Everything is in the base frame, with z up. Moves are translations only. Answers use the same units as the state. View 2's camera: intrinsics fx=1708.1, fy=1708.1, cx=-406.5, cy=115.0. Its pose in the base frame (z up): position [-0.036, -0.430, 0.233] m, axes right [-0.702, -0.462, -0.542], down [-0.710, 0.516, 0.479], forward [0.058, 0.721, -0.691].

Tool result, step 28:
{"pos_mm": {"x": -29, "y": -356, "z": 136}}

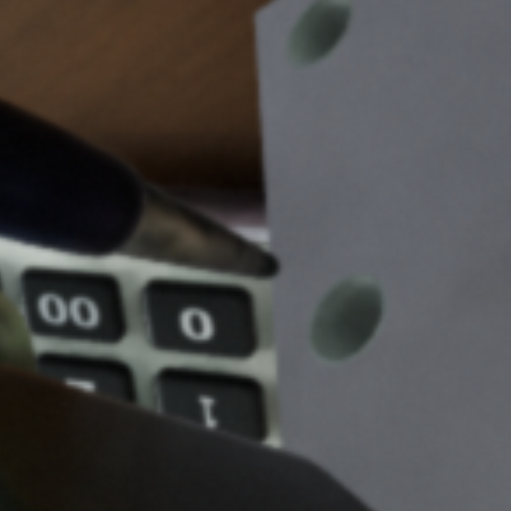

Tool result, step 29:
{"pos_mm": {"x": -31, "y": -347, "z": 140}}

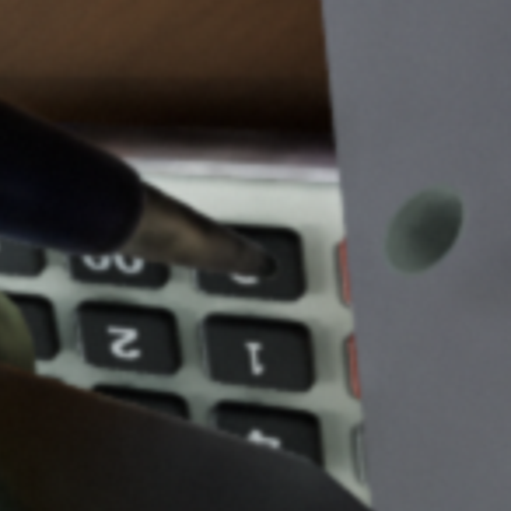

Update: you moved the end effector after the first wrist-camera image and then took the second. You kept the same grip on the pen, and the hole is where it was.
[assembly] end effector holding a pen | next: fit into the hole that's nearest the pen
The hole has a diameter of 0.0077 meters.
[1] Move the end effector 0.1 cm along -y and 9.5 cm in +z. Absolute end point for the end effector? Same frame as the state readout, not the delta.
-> {"x": -31, "y": -348, "z": 235}
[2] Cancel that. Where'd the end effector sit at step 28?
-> {"x": -29, "y": -356, "z": 136}
